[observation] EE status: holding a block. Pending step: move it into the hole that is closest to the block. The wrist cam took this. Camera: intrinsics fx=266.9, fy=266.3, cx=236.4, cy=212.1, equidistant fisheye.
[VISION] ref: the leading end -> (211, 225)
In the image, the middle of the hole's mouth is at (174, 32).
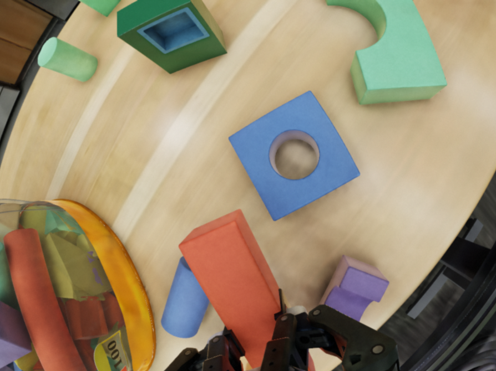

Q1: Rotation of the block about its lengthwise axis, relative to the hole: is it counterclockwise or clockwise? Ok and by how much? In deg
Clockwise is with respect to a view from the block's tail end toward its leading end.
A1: clockwise, 8°

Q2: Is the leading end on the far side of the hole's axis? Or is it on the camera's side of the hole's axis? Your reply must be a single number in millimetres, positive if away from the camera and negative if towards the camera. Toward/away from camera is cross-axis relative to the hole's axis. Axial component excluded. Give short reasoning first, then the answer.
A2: Leading end at (211, 225), hole at (174, 32)
Gap along the axis ≈ 160.4 mm
Pushed straight in, it lands at (173, 15)
Its miss has a component of 16.7 px towards the camera
Scale that way ≈ 0.75 px/mm
Offset = 16.7 / 0.75 = 22.3 mm
Answer: -22.3

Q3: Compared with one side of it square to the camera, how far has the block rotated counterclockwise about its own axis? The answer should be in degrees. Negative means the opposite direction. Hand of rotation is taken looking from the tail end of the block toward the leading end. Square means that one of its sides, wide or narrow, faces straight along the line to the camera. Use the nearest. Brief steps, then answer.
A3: Across its leading end, its midline runs from (185, 236) to (237, 213)
Square to the camera, that would run from (184, 238) to (237, 211)
So it's rolled about 16° counterclockwise
Answer: 16

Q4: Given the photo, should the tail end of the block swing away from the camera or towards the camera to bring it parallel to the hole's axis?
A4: towards

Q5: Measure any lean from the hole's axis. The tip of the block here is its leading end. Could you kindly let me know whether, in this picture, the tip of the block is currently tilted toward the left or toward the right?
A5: The tip is tilted toward the left.

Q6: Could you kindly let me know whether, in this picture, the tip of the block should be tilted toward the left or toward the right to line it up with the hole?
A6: The tip should be tilted toward the right.

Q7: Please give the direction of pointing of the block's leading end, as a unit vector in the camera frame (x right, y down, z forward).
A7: [-0.43, -0.89, -0.14]

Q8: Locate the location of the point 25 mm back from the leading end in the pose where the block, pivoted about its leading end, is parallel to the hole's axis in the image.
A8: (219, 263)
